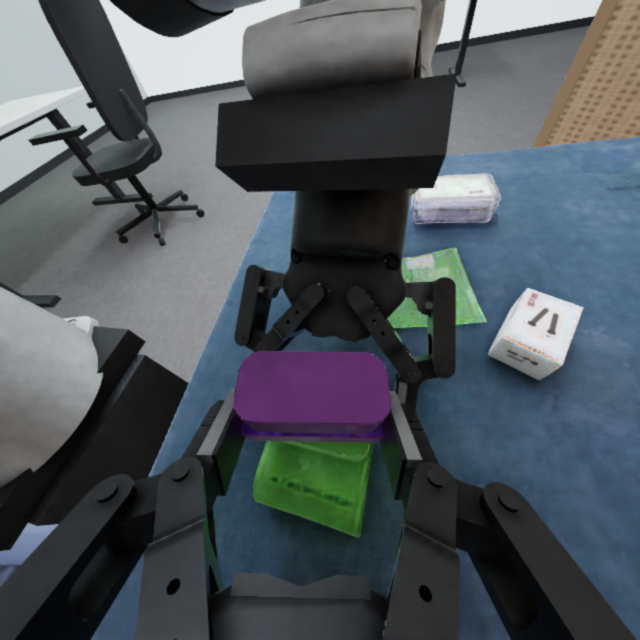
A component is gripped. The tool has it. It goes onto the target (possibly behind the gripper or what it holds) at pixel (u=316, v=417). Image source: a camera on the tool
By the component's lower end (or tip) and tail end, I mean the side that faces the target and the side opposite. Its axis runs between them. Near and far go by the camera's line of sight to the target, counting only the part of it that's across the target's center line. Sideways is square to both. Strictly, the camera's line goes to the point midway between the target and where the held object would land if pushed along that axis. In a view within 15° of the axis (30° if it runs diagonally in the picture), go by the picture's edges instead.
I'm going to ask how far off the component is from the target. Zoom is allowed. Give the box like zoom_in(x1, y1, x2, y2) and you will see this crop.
zoom_in(230, 320, 420, 510)
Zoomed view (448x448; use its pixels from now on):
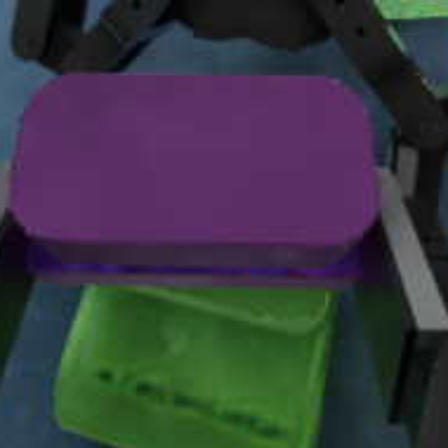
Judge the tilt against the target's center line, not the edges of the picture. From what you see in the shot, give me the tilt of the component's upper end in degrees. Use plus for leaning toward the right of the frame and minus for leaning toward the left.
5°
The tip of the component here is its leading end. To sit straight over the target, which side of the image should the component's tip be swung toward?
Right
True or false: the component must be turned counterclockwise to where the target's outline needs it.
False
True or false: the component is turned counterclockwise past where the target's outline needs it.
True
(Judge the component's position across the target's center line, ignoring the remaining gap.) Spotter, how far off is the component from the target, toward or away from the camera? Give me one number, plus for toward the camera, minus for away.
-2.3 mm
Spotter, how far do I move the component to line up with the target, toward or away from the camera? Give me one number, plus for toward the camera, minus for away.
+2.3 mm
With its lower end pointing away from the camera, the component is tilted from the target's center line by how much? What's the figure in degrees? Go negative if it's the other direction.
7
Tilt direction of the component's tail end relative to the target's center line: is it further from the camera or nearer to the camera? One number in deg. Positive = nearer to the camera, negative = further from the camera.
7
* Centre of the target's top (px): (204, 229)
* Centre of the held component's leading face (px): (198, 210)
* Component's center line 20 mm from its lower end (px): (196, 186)
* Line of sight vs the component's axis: 13°
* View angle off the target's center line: 17°
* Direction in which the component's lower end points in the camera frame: [0.00, 0.53, 0.85]
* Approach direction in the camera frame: [0.15, 0.57, 0.81]
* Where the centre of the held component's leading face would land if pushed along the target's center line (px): (203, 218)
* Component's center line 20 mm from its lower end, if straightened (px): (181, 181)
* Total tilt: 9°
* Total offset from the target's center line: 2.6 mm
